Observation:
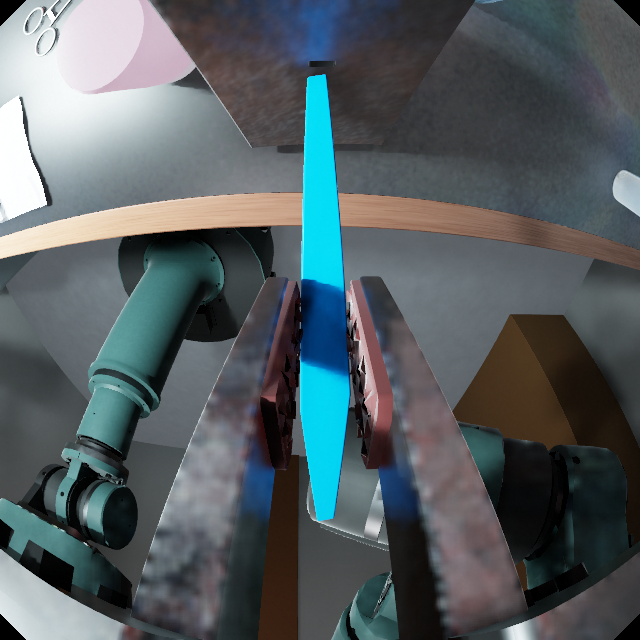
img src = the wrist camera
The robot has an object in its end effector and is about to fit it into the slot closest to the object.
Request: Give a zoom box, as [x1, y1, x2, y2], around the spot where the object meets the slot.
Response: [250, 30, 390, 170]
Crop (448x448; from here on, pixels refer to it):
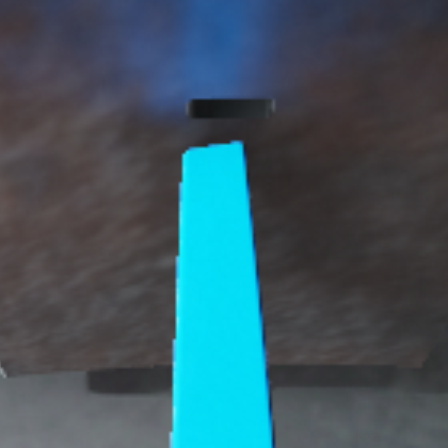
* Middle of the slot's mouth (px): [230, 108]
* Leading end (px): [214, 149]
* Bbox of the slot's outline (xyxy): [186, 98, 274, 118]
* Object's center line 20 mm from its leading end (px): [219, 301]
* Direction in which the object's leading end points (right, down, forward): [-0.02, -1.00, -0.06]
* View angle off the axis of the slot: 54 deg
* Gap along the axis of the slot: 3.4 mm
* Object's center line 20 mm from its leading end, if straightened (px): [219, 318]
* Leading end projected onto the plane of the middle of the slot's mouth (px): [214, 124]
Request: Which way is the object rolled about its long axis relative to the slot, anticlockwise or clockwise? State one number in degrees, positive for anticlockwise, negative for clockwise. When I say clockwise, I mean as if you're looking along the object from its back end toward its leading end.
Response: 1
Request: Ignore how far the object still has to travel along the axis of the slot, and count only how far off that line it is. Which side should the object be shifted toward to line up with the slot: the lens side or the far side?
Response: the lens side
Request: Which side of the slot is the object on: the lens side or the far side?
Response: the far side
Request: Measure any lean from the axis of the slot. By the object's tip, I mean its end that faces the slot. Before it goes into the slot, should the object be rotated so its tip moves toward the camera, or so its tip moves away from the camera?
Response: It should be rotated so its tip moves toward the camera.
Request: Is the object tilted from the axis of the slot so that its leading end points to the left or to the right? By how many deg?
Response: 0 deg
